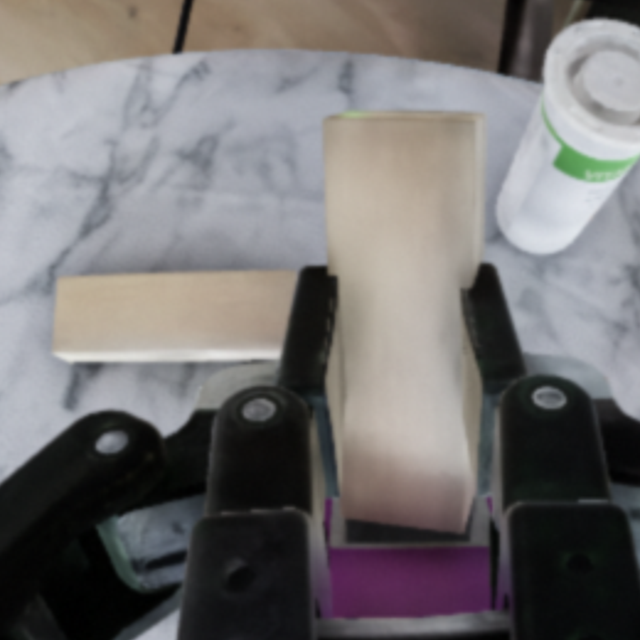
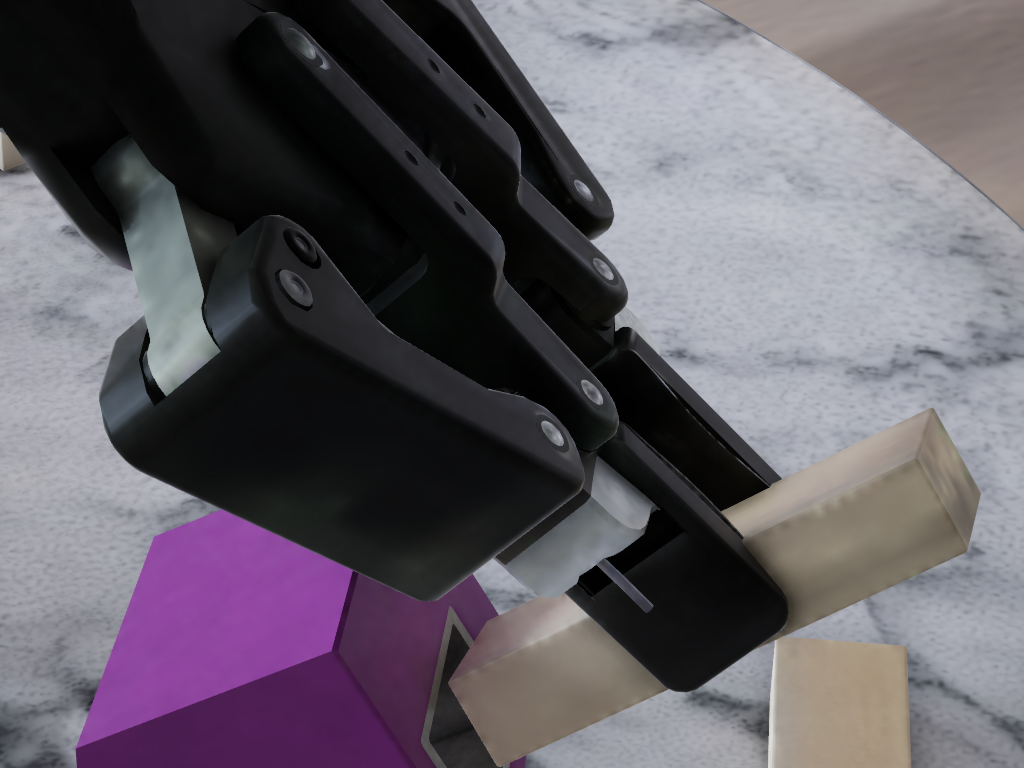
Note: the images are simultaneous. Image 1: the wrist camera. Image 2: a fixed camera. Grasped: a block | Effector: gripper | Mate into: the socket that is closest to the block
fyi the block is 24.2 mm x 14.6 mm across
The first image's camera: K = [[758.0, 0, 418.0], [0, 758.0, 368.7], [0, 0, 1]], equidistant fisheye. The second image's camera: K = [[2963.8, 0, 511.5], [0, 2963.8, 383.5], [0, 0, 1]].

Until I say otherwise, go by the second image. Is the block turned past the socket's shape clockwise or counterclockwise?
clockwise
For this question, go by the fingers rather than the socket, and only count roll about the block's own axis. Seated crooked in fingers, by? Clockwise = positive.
+15°
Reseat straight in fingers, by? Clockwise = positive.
-15°
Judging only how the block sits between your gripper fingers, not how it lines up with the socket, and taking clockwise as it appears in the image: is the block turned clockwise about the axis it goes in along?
Yes
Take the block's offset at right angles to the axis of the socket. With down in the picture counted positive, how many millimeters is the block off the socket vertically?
-3.5 mm
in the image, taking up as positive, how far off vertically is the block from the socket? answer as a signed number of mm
+3.5 mm
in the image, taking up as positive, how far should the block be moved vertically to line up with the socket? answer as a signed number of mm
-3.5 mm
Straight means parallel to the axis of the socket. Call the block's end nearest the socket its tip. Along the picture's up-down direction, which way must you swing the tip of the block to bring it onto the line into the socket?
Upward
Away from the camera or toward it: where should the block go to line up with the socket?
Away from it
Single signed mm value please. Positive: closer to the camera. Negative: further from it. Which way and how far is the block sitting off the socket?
1.3
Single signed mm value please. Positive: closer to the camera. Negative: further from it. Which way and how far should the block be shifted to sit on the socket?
-1.3
